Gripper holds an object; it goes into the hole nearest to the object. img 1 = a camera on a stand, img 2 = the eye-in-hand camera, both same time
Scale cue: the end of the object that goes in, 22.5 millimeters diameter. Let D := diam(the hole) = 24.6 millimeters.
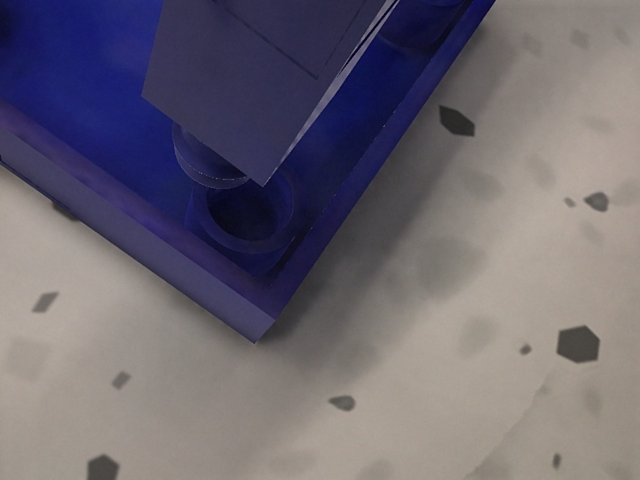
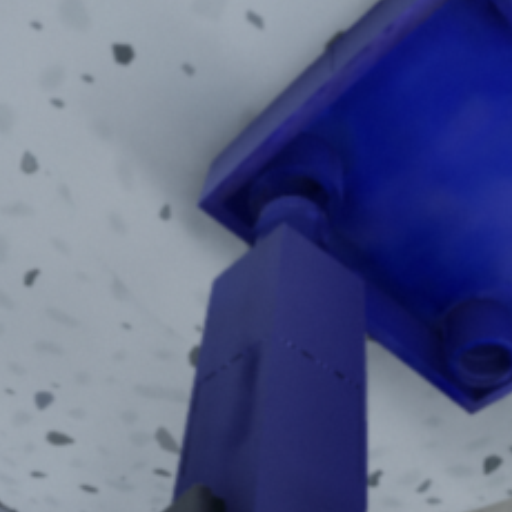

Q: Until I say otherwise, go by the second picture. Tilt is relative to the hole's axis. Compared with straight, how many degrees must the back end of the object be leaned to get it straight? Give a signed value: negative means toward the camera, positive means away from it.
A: -5°
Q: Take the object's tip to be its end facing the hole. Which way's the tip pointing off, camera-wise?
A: Toward the camera.
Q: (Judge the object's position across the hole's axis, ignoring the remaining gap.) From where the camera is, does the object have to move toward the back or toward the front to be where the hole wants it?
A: back
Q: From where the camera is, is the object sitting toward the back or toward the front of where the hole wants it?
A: front
